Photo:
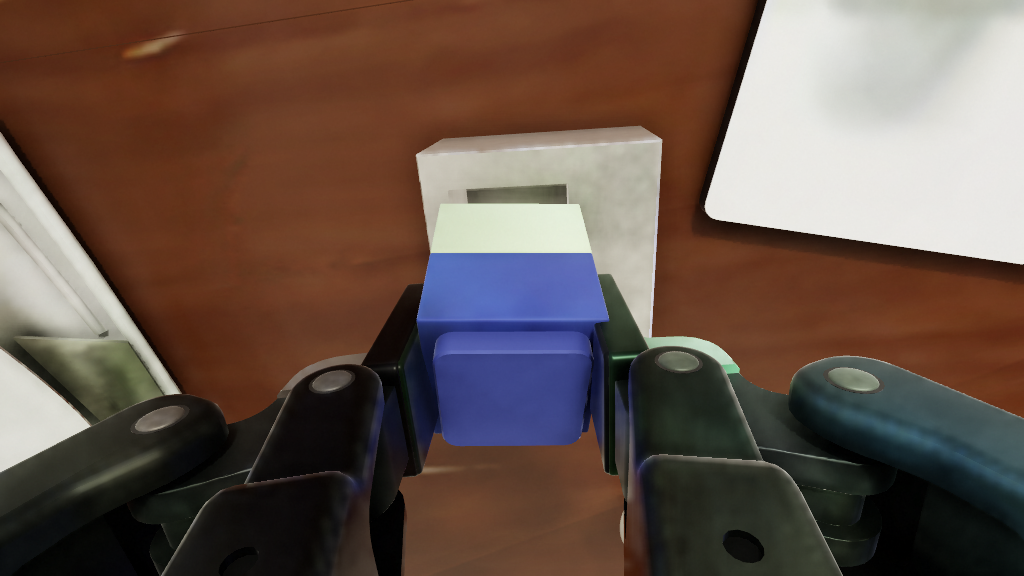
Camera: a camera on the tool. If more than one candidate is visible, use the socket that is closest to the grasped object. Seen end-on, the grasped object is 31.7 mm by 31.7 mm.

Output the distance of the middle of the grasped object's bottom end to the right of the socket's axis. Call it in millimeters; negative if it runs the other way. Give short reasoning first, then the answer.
Leading end at (509,259), socket at (511,244)
Gap along the axis ≈ 16.9 mm
Pushed straight in, it lands at (514,238)
Its miss has a component of 1.6 px to the right
Scale that way ≈ 3.55 px/mm
Offset = 1.6 / 3.55 = 0.5 mm
Final answer: 0.5

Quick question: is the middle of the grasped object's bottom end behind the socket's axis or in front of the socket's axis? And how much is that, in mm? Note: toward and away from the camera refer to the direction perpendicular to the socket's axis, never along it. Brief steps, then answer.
Leading end at (509,259), socket at (511,244)
Gap along the axis ≈ 16.9 mm
Pushed straight in, it lands at (514,238)
Its miss has a component of 6.7 px toward the viewer
Scale that way ≈ 3.37 px/mm
Offset = 6.7 / 3.37 = 2.0 mm
Final answer: In front, 2.0 mm

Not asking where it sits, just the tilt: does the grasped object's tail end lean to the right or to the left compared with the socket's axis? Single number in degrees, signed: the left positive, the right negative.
-9

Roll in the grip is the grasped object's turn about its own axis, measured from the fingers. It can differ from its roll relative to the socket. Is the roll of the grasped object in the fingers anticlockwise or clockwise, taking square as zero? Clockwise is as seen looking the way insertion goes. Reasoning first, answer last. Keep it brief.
Across its leading end, its midline runs from (445,260) to (573,259)
Square in the fingers, that would run from (445,263) to (573,256)
So it's rolled about 4° clockwise
Final answer: Clockwise

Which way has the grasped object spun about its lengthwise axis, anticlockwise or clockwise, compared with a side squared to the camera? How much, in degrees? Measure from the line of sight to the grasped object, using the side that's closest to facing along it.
Clockwise, 2°

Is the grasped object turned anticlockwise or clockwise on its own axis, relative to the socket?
Clockwise

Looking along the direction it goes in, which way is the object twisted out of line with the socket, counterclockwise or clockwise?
It's twisted 5° clockwise out of line.

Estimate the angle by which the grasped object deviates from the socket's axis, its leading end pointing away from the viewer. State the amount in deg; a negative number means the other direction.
-13

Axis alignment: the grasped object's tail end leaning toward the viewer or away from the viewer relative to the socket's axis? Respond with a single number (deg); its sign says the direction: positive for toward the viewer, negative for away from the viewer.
-13
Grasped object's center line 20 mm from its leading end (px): (510,313)
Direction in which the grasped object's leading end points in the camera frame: [-0.02, -0.63, 0.78]
